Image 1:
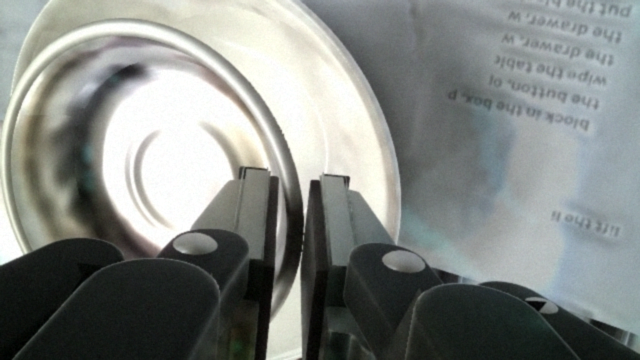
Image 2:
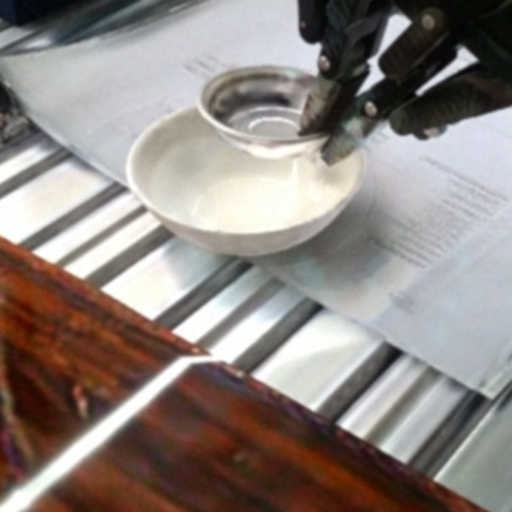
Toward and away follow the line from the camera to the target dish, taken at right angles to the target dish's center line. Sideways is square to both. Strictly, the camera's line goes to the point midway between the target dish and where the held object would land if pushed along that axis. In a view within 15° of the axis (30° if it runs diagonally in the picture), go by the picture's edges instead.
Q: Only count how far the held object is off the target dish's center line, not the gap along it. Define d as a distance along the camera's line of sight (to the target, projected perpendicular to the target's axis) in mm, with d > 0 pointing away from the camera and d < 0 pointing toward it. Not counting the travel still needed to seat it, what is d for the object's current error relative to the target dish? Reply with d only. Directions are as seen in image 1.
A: -12.1
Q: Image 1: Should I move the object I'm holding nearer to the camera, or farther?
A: I should move it farther.
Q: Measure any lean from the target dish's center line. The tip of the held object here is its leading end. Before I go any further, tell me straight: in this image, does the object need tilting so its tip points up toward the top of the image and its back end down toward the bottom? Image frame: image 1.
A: Yes
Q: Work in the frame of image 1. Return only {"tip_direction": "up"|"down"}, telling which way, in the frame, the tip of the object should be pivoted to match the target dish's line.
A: {"tip_direction": "up"}
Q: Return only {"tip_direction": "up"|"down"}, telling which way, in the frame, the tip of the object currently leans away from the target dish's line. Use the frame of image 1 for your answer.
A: {"tip_direction": "down"}
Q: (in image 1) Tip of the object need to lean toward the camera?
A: Yes
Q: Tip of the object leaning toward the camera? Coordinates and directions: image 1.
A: No
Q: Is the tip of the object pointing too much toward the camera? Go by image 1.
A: No
